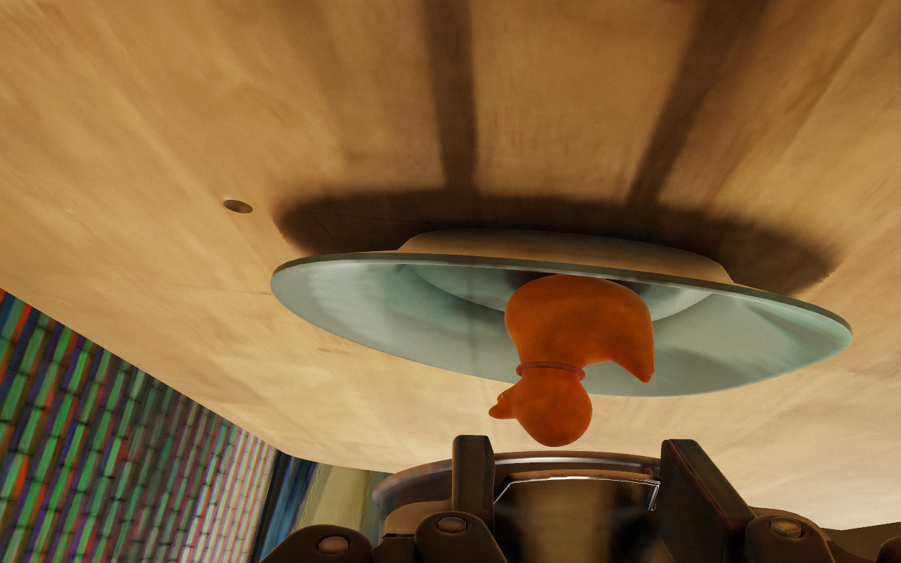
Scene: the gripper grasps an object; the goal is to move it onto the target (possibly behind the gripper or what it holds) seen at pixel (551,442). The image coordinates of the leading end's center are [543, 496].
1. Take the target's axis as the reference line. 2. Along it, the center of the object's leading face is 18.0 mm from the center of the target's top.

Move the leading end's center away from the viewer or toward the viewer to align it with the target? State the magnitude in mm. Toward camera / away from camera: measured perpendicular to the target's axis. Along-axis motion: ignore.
16 mm away

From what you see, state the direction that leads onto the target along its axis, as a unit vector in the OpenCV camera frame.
[0.13, -0.93, 0.36]

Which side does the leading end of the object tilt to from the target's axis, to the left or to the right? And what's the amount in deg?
8 degrees left

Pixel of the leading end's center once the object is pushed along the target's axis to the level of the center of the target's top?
[548, 432]

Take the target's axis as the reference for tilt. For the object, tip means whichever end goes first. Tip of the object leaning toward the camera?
No

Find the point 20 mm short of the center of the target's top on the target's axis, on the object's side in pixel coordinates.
[546, 509]

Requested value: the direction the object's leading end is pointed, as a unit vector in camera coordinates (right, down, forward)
[0.01, -0.88, 0.47]

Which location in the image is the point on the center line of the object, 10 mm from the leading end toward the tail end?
[545, 533]

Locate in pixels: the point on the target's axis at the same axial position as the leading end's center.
[546, 502]

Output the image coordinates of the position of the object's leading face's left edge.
[373, 498]

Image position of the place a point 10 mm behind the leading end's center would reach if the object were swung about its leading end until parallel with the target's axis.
[540, 533]
